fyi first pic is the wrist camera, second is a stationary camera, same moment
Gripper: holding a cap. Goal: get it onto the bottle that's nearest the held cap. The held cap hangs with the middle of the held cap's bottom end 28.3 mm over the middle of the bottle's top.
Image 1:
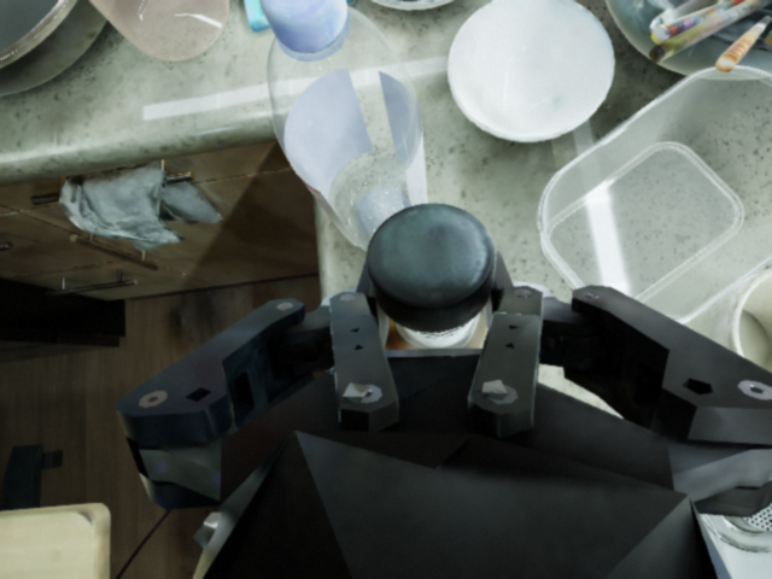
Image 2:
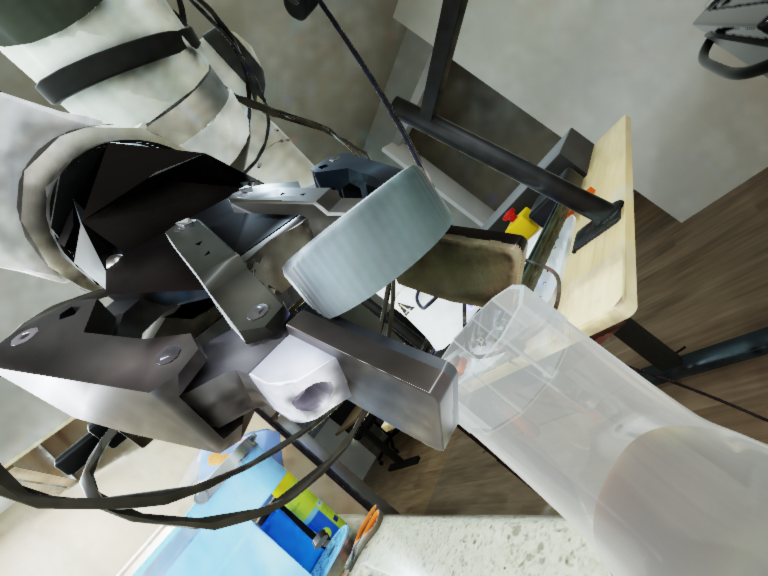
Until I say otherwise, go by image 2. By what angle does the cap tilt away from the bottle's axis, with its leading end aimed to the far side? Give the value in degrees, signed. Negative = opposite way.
17
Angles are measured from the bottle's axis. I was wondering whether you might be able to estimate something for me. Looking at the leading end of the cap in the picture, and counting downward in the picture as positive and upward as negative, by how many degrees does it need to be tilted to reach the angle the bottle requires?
-14°
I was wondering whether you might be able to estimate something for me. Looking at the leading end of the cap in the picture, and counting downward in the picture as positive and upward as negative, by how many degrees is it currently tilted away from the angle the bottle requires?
+14°
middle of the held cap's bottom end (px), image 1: [431, 278]
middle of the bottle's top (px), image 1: [435, 292]
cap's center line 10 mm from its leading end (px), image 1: [430, 261]
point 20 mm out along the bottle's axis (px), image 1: [434, 283]
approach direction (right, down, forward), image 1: [0.12, 0.17, 0.98]
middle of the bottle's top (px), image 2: [471, 339]
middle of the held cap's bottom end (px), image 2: [384, 266]
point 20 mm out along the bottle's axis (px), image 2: [408, 288]
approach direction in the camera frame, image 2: [0.78, 0.63, -0.07]
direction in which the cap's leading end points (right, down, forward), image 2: [0.60, 0.77, 0.22]
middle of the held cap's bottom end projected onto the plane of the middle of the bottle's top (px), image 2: [473, 337]
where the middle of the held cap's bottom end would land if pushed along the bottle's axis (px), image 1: [433, 291]
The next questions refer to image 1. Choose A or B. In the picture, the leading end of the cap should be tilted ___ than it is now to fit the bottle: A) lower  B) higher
B
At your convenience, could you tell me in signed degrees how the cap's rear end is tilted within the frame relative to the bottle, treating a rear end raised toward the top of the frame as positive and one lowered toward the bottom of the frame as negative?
+22°
